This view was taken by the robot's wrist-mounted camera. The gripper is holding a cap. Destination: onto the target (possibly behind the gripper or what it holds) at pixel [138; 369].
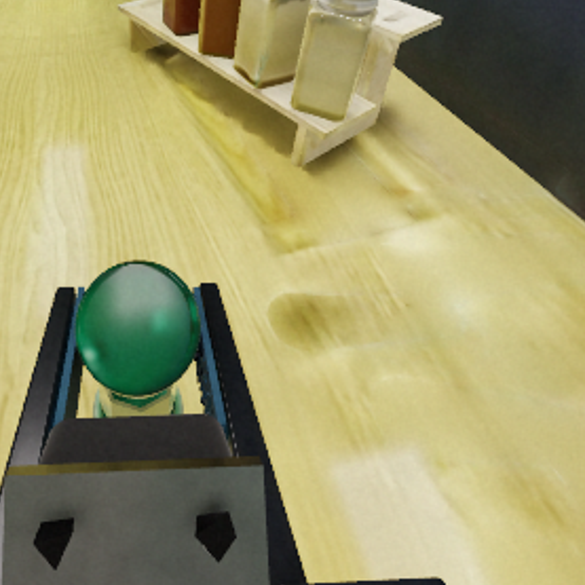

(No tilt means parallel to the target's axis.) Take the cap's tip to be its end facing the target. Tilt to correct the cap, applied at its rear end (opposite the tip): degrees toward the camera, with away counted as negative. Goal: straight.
-25°

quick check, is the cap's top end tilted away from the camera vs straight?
no

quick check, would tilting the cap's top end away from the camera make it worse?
no

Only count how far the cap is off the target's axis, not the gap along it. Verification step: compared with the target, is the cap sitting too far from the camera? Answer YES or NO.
NO
